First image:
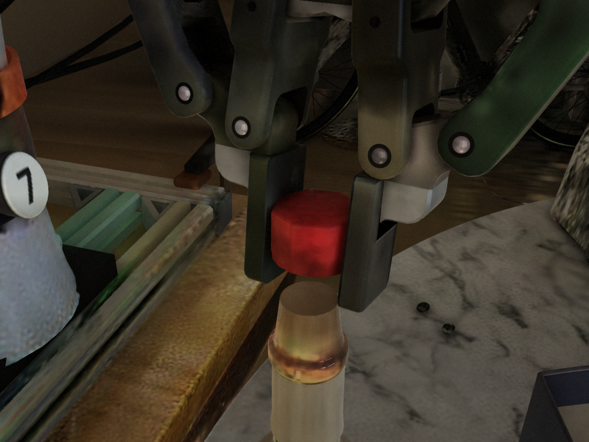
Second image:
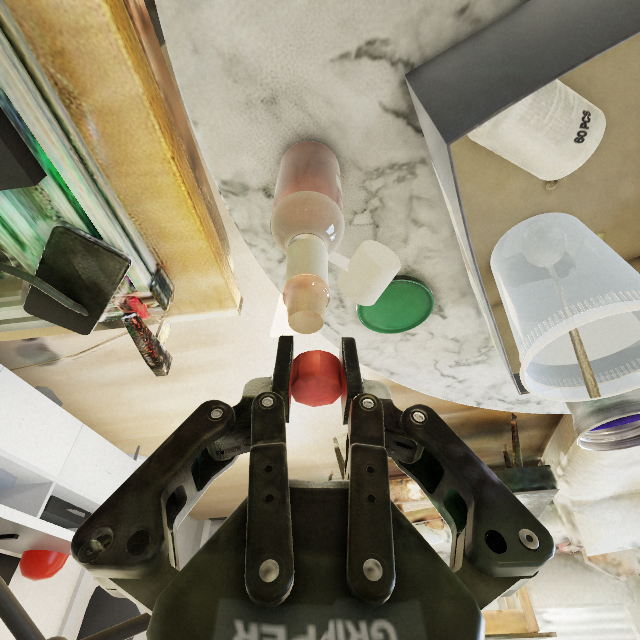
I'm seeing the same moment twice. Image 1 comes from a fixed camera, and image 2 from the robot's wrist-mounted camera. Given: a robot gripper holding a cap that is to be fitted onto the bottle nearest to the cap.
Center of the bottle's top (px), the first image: x=309, y=297
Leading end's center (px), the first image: x=315, y=254
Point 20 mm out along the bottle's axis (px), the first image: x=310, y=242
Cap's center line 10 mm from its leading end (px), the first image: x=316, y=222
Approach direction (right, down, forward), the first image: [0.00, 0.87, 0.50]
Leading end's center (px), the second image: x=316, y=367
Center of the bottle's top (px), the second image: x=306, y=322
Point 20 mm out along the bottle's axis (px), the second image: x=305, y=354
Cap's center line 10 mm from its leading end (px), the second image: x=316, y=383
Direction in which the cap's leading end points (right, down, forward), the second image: [0.00, -0.68, 0.73]
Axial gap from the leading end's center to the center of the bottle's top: 21.9 mm
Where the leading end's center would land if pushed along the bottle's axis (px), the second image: x=316, y=332
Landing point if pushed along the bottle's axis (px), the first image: x=314, y=316
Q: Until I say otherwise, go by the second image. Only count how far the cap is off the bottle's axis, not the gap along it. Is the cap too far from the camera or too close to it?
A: Too far from the camera, by 7.6 mm.
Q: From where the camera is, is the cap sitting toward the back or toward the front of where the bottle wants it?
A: back
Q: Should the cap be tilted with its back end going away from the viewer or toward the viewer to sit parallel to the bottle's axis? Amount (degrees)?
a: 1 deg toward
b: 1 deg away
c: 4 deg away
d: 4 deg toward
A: c
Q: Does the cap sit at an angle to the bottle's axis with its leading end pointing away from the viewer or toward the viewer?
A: Away
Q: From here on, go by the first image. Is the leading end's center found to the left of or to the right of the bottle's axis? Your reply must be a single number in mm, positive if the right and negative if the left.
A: 1.6
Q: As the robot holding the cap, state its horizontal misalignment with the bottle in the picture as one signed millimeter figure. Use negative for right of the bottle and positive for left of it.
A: -1.6 mm
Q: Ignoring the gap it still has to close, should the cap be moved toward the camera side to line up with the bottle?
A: No
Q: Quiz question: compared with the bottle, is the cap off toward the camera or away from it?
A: Toward it
